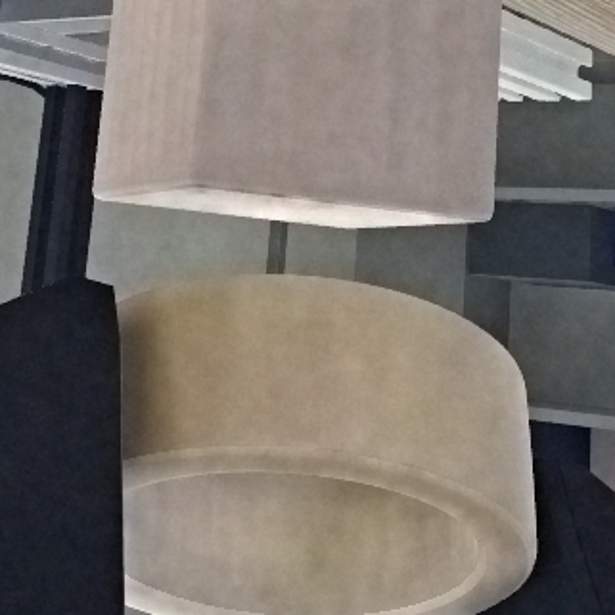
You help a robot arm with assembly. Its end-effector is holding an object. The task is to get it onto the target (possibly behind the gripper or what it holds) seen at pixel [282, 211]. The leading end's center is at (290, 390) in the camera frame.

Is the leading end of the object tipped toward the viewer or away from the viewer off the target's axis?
away

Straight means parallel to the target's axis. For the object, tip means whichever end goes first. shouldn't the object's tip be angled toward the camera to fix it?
yes

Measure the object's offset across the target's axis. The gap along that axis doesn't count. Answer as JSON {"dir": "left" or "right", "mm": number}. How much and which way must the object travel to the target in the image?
{"dir": "left", "mm": 2}

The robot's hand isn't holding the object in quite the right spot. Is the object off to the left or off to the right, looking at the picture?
It's off to the right.

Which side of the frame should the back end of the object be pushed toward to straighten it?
Left

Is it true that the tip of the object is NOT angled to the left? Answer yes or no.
no

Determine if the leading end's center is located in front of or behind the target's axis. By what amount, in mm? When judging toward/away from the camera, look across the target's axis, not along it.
Hard to tell from this view: probably between 8 mm in front and 2 mm behind. A closer look or another angle would help.
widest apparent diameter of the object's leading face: 465 px
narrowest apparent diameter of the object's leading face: 211 px
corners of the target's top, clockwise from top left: (86, 199), (190, 185), (501, 224), (352, 231)
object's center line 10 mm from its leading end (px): (285, 501)
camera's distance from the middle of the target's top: 14.2 cm
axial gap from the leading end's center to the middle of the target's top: 16 mm
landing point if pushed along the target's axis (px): (304, 213)
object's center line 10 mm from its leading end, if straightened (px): (281, 509)
